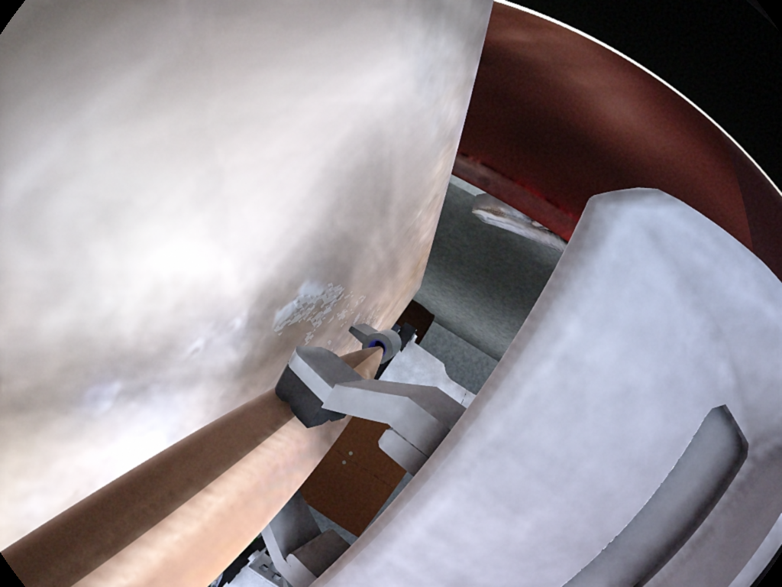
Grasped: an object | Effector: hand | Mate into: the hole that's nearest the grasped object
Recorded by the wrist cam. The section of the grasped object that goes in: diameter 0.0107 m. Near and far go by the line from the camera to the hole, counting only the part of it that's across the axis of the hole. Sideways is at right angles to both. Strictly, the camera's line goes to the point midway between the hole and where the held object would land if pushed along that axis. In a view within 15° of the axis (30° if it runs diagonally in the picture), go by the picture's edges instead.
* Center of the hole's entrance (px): (376, 348)
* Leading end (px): (379, 350)
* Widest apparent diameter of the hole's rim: 16 px
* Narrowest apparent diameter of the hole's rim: 16 px
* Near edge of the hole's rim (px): (383, 345)
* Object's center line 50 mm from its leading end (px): (362, 365)
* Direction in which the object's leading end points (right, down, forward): [0.16, 0.00, 0.99]
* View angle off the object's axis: 15 degrees
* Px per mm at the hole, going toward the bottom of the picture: 1.3
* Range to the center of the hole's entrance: 24.4 cm
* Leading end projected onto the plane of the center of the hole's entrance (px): (380, 349)
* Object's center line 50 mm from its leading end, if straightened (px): (358, 362)
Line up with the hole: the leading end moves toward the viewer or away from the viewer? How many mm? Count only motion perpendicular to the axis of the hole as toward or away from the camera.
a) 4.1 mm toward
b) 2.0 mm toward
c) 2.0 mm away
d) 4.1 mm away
c
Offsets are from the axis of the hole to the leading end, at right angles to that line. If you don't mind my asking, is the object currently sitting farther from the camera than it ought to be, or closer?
closer
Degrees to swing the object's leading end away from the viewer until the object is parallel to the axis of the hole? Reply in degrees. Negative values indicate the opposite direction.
-2
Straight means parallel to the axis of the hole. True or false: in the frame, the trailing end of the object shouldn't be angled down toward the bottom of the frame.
True
